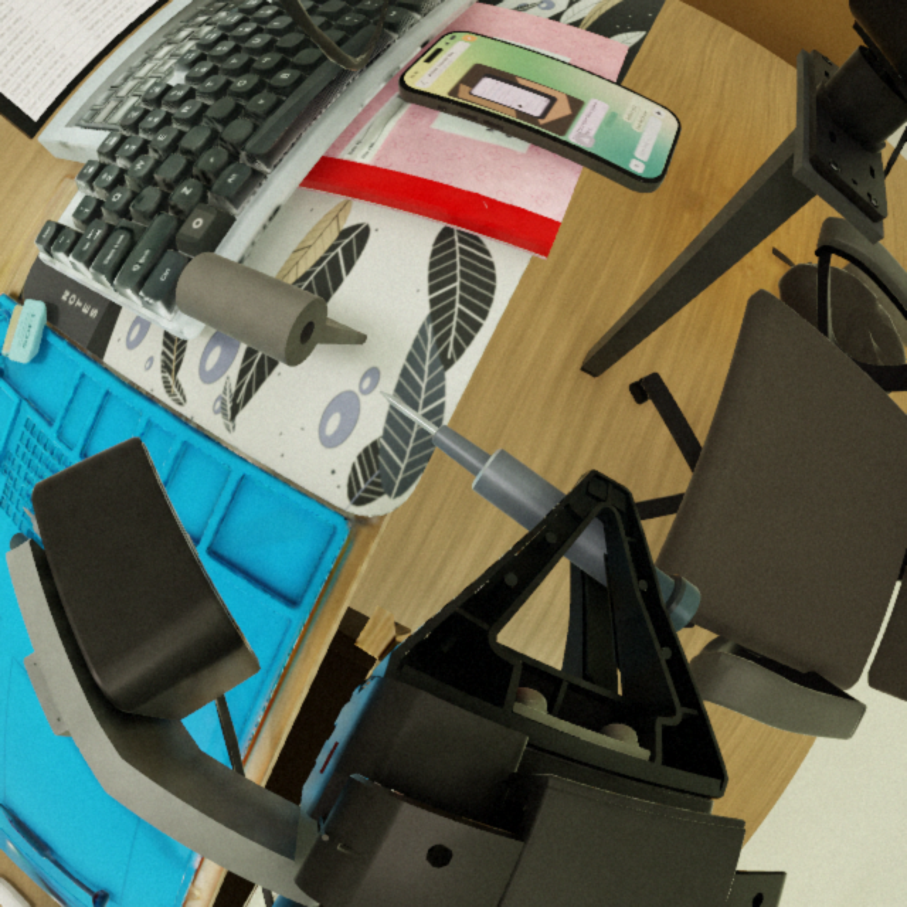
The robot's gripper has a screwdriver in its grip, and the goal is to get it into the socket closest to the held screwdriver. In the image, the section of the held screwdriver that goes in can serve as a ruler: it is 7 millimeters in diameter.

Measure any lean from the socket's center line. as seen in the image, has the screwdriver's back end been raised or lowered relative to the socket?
it's been lowered.
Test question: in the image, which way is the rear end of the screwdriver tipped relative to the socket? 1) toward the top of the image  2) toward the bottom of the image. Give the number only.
2
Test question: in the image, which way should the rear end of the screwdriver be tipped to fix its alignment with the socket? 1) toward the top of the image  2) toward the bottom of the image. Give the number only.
1
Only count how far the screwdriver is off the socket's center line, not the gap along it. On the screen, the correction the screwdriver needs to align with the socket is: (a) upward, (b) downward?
(a) upward
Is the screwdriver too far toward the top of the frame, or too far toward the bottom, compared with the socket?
Too far toward the bottom
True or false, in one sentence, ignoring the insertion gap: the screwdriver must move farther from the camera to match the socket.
True, it must move farther from the camera.
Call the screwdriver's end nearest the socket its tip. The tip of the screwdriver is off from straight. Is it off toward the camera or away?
away
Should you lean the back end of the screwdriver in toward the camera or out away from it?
away
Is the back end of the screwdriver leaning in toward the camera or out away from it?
toward
